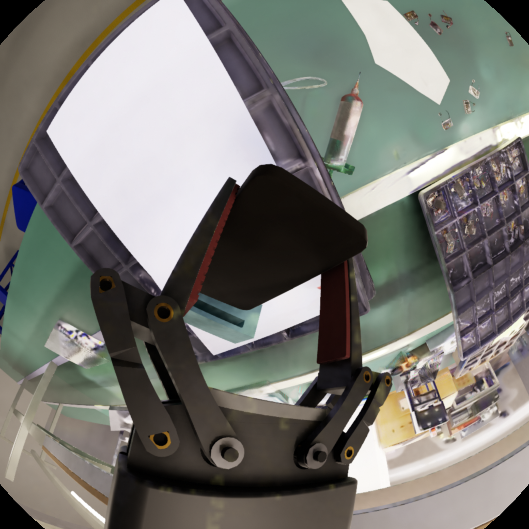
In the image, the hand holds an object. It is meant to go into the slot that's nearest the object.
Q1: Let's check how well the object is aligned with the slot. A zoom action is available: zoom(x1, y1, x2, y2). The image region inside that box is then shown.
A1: zoom(130, 130, 370, 370)
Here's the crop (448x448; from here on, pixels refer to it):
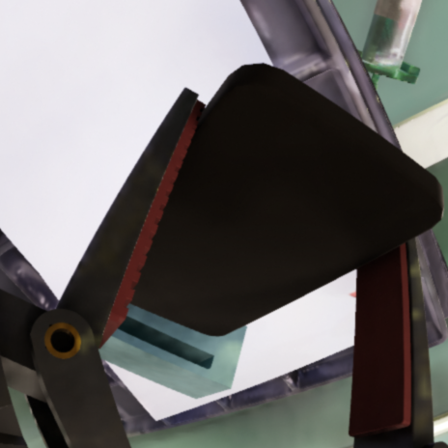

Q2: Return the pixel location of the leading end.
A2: (158, 308)

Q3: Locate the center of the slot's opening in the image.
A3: (156, 338)

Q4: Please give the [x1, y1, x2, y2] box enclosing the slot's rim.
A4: [95, 303, 214, 370]

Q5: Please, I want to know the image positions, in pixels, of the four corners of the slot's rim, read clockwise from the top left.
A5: (101, 303), (214, 355), (210, 370), (95, 318)

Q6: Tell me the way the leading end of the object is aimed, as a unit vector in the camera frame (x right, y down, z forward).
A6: [-0.50, 0.38, 0.78]

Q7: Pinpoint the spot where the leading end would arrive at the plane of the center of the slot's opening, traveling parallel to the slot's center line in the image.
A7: (143, 321)

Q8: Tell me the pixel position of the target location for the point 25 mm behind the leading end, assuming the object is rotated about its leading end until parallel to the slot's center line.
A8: (175, 293)

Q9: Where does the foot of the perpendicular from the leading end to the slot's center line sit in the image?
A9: (172, 326)

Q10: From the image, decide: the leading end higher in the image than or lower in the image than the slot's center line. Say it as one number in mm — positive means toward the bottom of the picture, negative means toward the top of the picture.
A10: -8.7

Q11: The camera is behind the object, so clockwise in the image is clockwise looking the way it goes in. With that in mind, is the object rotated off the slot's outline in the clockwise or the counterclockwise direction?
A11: It's rotated off in the counterclockwise direction.

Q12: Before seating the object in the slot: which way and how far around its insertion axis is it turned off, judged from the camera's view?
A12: counterclockwise 3°

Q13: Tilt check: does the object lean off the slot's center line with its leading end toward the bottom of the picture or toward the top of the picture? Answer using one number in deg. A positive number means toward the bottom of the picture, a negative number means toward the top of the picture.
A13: -1
